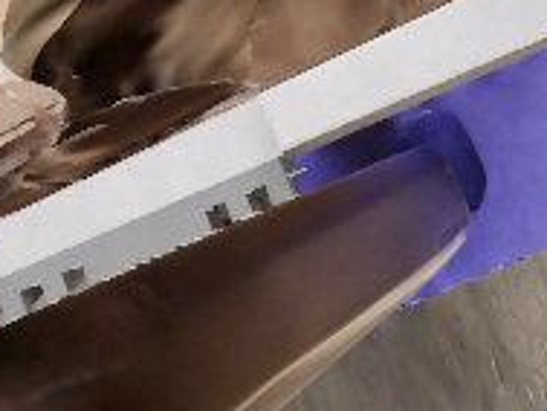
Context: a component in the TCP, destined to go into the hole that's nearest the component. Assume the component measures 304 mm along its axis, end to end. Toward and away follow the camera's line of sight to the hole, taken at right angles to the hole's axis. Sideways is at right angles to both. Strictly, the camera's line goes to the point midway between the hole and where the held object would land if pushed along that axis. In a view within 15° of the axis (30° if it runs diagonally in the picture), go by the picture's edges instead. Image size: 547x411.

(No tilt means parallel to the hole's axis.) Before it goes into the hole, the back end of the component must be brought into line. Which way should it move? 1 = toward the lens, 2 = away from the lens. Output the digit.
2
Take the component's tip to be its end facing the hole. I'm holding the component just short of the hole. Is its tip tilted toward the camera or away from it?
Away from the camera.
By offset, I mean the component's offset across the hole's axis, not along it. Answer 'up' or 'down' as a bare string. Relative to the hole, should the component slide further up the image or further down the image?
up
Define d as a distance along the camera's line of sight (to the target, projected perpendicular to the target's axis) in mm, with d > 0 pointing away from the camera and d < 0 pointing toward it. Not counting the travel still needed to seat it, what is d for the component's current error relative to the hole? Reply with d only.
7.9
